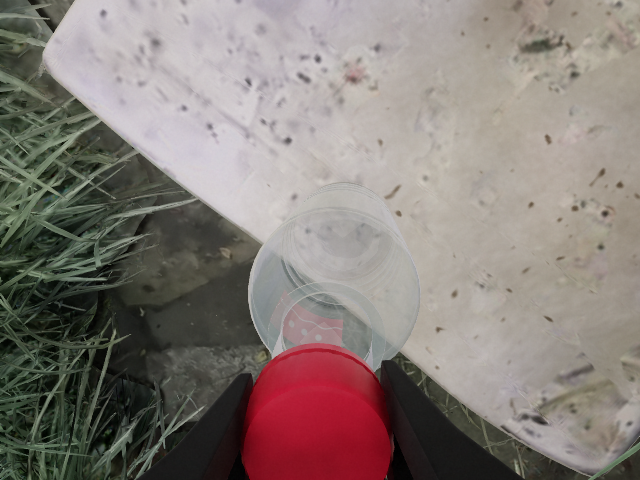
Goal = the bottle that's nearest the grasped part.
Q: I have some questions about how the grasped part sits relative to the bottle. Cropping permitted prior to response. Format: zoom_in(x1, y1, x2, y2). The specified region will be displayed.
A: zoom_in(240, 250, 470, 480)
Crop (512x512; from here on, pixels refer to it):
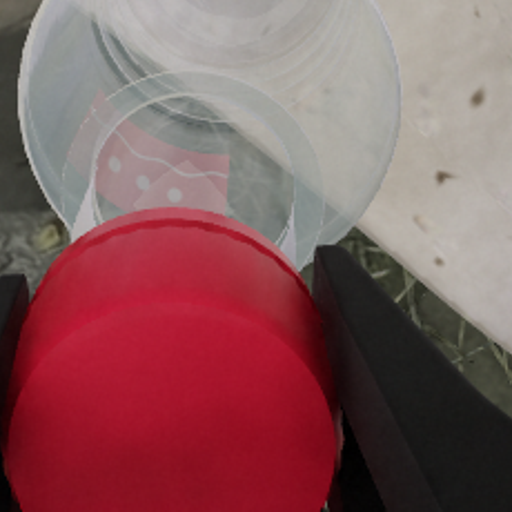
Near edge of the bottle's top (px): (198,151)
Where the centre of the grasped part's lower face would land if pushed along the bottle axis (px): (176,321)
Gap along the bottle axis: 5.1 mm
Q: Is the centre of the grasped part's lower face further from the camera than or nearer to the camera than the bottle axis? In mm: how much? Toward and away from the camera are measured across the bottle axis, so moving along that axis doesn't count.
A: 7.6 mm further
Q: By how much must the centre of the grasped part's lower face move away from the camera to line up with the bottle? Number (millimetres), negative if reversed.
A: -7.6
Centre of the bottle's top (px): (181,258)
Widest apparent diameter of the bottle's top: 228 px
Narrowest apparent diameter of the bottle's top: 208 px
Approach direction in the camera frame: [0.08, -0.20, 0.98]
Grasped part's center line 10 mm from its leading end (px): (172,402)
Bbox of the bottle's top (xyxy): [70, 150, 296, 360]
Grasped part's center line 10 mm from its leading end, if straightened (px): (163,402)
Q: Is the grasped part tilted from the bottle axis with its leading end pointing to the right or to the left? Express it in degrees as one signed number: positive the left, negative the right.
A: +5
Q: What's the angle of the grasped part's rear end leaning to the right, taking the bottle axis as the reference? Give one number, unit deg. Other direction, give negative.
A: +5
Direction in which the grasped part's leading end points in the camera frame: [0.00, -0.19, 0.98]
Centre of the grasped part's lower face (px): (172,345)
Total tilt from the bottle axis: 5°
